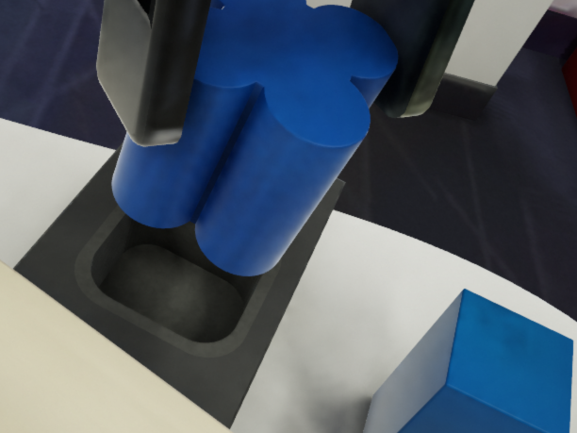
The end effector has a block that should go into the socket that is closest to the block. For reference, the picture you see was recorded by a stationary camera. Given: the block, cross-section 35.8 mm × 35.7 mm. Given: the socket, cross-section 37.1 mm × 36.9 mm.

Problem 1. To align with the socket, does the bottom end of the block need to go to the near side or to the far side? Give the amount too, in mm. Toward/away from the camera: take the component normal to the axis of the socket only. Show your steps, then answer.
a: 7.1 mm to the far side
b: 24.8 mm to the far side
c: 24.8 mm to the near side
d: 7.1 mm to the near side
Bottom at (217, 182), socket at (183, 260)
Gap along the axis ≈ 36.7 mm
Pushed straight in, it lands at (179, 285)
Its miss has a component of 24.5 px to the near side
Scale that way ≈ 3.43 px/mm
Offset = 24.5 / 3.43 = 7.1 mm
=> a

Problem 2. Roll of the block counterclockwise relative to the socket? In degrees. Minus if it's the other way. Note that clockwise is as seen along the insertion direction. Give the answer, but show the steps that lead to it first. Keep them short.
Across its bottom, its midline runs from (139, 139) to (295, 226)
Matched to the socket, that would run from (140, 138) to (294, 227)
So it's rolled about 1° counterclockwise
=> 1

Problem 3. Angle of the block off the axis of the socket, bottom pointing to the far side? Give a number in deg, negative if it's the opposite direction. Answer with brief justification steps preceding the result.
Bottom at (217, 182)
30 mm back along its center line: (267, 79)
If it were straight, that would be at (258, 68)
The difference has a component of 7.3 px to the near side
At about 3.56 px/mm, that's 7.3 / 3.56 = 2.1 mm
Its upper end leans asin(2.1 / 30) = 4° that way, so its bottom points to the far side
=> 4

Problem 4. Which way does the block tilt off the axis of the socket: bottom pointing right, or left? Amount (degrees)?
left, 4 deg

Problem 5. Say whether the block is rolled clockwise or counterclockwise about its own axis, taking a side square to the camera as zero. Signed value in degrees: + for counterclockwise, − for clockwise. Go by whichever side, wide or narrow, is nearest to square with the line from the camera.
-4

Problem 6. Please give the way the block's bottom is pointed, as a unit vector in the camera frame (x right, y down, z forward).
[-0.32, 0.59, 0.74]

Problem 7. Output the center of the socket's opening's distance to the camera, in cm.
18.2 cm

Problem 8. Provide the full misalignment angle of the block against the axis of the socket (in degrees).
5 deg
